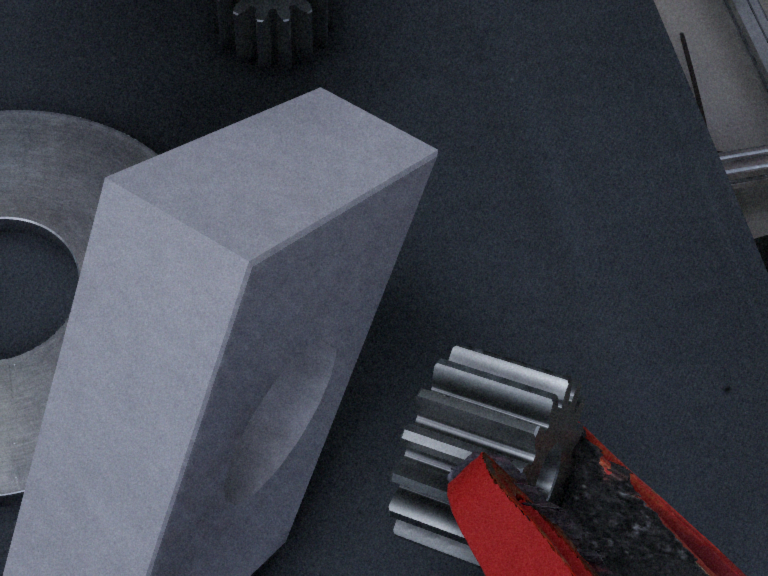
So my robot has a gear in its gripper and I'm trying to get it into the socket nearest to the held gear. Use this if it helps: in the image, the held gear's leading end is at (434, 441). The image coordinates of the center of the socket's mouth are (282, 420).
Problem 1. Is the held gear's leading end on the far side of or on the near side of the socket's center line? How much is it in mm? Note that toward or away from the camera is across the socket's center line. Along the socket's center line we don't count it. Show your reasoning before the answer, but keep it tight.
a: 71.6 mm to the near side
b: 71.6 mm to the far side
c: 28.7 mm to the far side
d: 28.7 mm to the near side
Leading end at (434, 441), socket at (282, 420)
Gap along the axis ≈ 38.2 mm
Pushed straight in, it lands at (282, 350)
Its miss has a component of 35.9 px to the near side
Scale that way ≈ 1.25 px/mm
Offset = 35.9 / 1.25 = 28.7 mm
=> d
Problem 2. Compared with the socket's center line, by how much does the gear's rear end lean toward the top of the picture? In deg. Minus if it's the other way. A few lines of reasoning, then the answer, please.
Leading end at (434, 441)
20 mm back along its center line: (524, 472)
If it were straight, that would be at (518, 491)
The difference has a component of 19.3 px toward the top of the picture
At about 4.96 px/mm, that's 19.3 / 4.96 = 3.9 mm
Its rear end leans asin(3.9 / 20) = 11° that way, so its leading end points toward the bottom of the picture
=> 11
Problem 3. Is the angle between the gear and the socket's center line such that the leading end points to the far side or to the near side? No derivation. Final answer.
far side
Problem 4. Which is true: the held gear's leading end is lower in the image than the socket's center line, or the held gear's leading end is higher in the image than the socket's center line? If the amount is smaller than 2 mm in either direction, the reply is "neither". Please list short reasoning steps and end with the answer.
Leading end at (434, 441), socket at (282, 420)
Gap along the axis ≈ 38.2 mm
Pushed straight in, it lands at (282, 350)
Its miss has a component of 60.2 px toward the top of the picture
Scale that way ≈ 4.49 px/mm
Offset = 60.2 / 4.49 = 13.4 mm
=> higher
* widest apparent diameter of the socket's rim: 196 px
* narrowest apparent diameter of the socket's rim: 52 px
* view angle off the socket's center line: 74°
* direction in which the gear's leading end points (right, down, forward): [-0.89, -0.27, 0.38]
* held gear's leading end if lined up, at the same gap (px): (420, 506)
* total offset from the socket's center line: 31.6 mm
